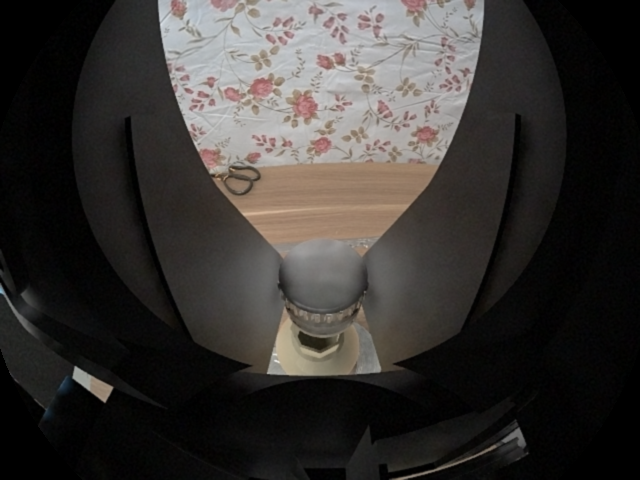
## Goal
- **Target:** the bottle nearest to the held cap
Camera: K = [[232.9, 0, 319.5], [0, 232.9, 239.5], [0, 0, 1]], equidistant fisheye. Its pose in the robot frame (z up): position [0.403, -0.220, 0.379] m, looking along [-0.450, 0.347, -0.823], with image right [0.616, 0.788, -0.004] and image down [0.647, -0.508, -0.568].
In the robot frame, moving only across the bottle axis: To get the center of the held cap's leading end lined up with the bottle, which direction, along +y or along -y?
-y
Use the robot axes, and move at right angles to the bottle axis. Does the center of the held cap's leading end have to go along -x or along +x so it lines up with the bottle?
+x
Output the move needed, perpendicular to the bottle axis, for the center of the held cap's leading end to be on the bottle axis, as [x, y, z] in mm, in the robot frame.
[4.3, -6.3, 0.0]
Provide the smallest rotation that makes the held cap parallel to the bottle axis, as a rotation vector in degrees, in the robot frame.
[3, 4, 0]
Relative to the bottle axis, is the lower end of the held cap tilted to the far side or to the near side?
Near side
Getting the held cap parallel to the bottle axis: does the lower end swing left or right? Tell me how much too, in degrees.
0.3° left
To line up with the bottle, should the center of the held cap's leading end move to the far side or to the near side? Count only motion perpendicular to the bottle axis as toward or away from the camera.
Near side
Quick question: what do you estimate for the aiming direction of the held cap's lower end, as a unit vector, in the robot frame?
[0.07, -0.05, -1.00]
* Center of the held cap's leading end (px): (322, 303)
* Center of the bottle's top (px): (318, 326)
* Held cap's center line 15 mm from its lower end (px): (323, 289)
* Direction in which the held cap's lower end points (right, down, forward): [0.01, 0.64, 0.77]
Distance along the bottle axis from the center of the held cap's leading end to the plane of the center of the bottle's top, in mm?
Can't tell exactly from nearly end-on: roughly 10 to 23 mm. A side view would help.
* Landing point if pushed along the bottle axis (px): (322, 312)
